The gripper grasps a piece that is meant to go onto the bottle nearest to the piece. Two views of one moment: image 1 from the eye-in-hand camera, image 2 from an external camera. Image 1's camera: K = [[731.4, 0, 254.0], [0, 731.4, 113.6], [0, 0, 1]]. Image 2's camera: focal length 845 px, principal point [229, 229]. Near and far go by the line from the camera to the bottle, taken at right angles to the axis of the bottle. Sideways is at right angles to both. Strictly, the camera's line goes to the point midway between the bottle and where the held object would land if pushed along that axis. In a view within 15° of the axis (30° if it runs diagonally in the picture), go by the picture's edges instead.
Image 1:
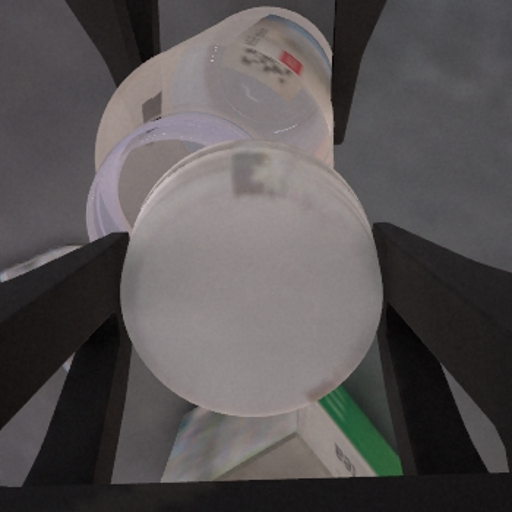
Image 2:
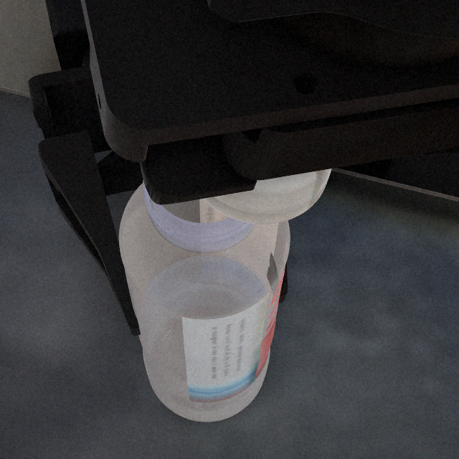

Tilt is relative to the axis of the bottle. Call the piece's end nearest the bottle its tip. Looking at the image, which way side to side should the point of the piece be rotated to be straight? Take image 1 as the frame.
Right

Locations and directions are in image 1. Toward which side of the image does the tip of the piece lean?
Left

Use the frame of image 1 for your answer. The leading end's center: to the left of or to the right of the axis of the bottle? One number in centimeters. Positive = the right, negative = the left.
1.47

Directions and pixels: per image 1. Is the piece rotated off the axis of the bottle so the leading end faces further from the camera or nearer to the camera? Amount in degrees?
3° further

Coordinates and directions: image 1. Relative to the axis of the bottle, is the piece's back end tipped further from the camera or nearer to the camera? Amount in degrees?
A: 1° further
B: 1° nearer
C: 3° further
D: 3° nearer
D
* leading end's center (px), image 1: [252, 252]
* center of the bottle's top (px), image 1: [176, 223]
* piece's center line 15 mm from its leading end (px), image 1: [251, 289]
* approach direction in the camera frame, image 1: [0.11, -0.20, 0.97]
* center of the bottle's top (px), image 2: [204, 173]
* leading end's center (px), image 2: [256, 162]
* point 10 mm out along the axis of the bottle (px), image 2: [203, 156]
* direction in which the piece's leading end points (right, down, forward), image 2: [-0.12, 0.46, 0.88]
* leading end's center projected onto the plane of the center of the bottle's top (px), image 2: [255, 172]
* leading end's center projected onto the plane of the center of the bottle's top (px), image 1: [256, 240]
